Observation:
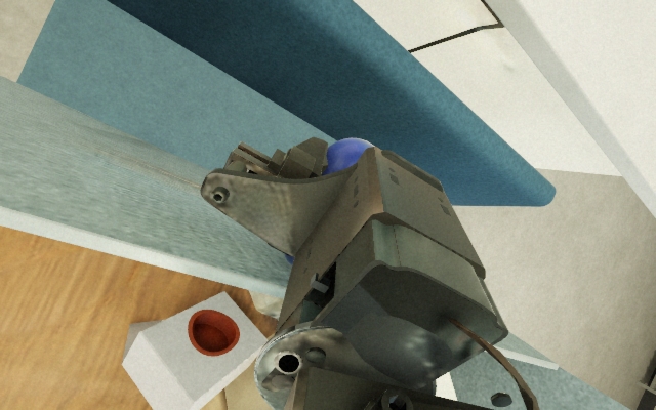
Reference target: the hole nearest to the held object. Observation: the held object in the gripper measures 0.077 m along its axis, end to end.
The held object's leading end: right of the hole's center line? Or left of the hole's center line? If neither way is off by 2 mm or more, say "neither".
right

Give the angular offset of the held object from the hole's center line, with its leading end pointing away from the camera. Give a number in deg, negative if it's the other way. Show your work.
If it were straight, the held object would be seen about 57° from end-on
It's seen about 64° from end-on
Its rear end leans 64 - 57 = 7° farther from the camera, so its leading end points closer to the camera
Answer: -7

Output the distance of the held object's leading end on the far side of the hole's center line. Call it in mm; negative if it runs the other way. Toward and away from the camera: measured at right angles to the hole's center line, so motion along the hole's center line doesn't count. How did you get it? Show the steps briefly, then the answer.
Leading end at (292, 264), hole at (214, 331)
Gap along the axis ≈ 77.5 mm
Pushed straight in, it lands at (229, 349)
Its miss has a component of 6.6 px closer to the camera
Scale that way ≈ 1.35 px/mm
Offset = 6.6 / 1.35 = 4.9 mm
Answer: -4.9
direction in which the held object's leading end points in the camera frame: [-0.53, 0.82, 0.23]
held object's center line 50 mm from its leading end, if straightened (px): (344, 193)
